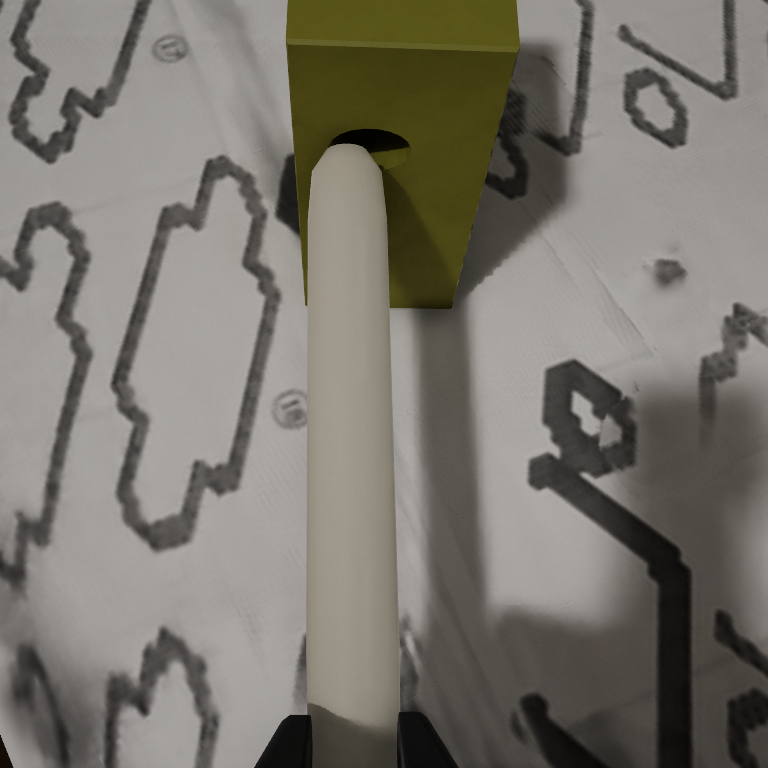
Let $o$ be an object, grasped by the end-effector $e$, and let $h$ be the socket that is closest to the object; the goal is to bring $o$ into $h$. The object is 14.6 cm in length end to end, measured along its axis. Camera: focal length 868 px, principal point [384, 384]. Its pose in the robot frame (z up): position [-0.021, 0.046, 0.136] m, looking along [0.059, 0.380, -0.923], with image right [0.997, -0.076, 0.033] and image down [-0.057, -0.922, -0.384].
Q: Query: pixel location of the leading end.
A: [346, 153]

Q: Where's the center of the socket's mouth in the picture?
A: [369, 150]

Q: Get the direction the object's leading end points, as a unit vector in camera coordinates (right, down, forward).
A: [-0.03, -0.92, 0.38]

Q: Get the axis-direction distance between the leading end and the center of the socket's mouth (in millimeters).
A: 2.0

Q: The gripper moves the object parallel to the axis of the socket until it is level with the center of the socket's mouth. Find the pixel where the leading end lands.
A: [346, 143]

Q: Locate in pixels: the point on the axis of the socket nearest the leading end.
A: [369, 160]

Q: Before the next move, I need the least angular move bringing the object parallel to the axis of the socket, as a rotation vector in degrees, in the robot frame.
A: [0, 0, -2]

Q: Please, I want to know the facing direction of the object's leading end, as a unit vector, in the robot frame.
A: [0.05, 1.00, 0.00]

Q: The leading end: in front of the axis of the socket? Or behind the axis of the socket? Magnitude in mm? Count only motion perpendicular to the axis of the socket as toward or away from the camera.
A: 1.7 mm in front

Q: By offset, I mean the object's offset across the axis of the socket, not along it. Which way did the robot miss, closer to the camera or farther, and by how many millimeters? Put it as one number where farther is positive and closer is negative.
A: -1.7 mm

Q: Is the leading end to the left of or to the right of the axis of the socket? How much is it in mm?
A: 3.8 mm left

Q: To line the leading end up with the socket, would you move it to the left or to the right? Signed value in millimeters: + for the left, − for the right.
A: -3.8

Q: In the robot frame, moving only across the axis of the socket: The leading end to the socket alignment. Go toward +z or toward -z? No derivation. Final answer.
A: -z

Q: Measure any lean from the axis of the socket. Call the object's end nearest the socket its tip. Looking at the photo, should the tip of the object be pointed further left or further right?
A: It should be pointed further right.

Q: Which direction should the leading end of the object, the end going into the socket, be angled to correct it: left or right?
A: right

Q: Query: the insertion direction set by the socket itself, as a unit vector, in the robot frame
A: [0.07, 1.00, 0.00]
